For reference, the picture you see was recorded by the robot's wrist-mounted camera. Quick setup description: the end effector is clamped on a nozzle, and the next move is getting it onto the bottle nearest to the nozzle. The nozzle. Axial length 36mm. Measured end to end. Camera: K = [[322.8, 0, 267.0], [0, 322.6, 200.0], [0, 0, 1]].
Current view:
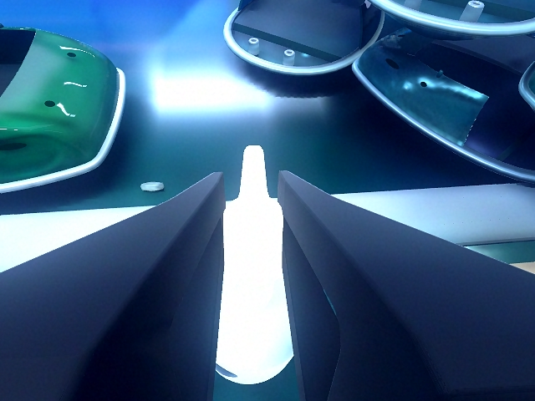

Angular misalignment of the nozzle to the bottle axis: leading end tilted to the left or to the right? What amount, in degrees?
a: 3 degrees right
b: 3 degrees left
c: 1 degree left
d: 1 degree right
a
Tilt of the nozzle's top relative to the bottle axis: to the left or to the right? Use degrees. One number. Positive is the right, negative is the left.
-3
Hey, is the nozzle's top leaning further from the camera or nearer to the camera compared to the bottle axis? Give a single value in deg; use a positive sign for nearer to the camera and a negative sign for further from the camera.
-31
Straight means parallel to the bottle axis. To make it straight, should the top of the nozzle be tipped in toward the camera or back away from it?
It should be tipped 31 degrees in toward the camera.
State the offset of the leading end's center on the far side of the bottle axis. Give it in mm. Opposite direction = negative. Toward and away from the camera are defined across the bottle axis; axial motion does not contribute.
0.0
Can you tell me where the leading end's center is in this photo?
[253, 268]
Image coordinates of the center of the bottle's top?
[253, 274]
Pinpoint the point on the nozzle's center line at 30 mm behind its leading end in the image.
[250, 170]
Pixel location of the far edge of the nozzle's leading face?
[254, 252]
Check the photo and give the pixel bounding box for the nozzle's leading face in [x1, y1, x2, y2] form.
[224, 252, 282, 286]
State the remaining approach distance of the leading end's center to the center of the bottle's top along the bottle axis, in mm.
4.5 mm
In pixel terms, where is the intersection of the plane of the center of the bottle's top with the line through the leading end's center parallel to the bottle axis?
[253, 274]
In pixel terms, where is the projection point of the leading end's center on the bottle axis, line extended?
[253, 267]
